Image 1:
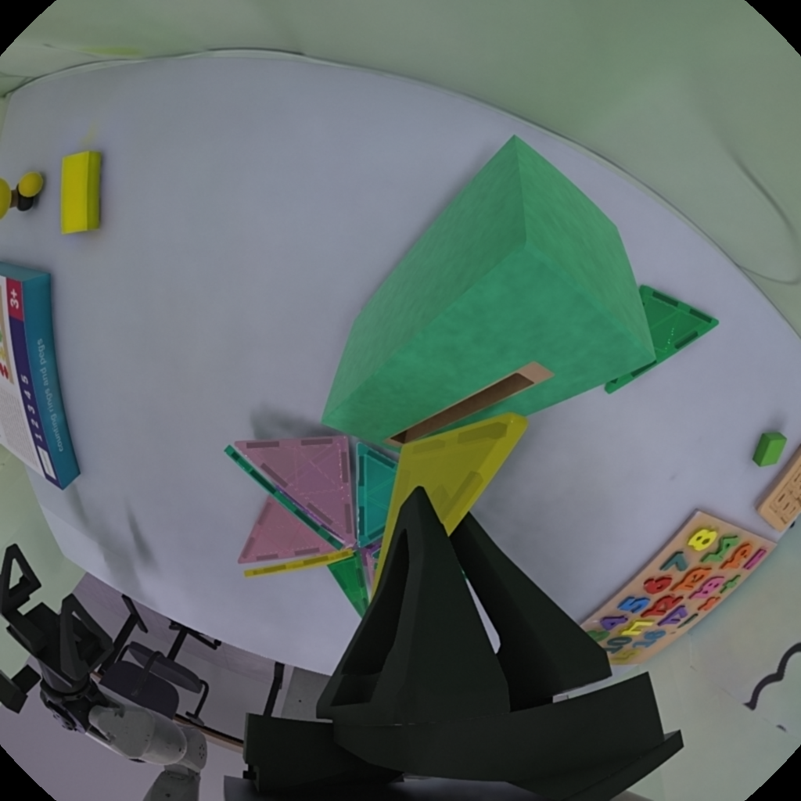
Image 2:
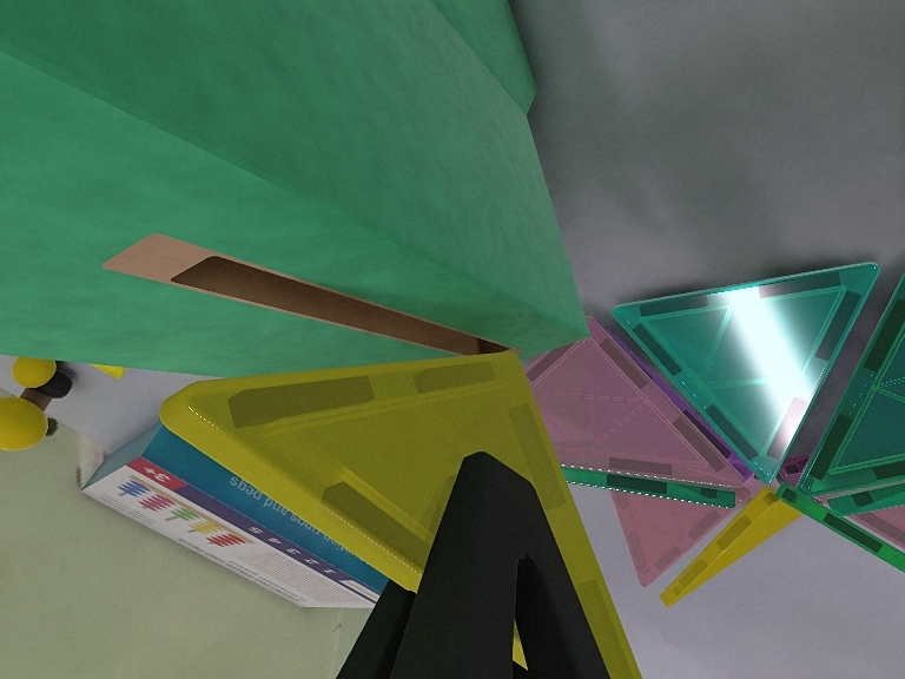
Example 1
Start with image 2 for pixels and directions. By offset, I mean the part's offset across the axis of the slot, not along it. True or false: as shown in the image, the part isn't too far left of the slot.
False
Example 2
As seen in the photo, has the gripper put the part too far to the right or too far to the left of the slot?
It has put it too far to the left.
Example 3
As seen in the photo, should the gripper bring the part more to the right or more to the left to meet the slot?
It should bring it more to the right.
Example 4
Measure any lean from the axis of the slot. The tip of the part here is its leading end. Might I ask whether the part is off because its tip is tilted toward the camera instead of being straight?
Yes
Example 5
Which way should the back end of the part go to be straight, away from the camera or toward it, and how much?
Toward the camera, 4 degrees.
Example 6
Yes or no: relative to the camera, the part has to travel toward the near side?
No
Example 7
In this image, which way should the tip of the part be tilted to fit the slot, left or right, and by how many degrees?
Right, 8 degrees
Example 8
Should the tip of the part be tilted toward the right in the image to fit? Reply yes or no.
yes
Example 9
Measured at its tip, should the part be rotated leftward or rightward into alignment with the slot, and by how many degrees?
Rightward, 8°
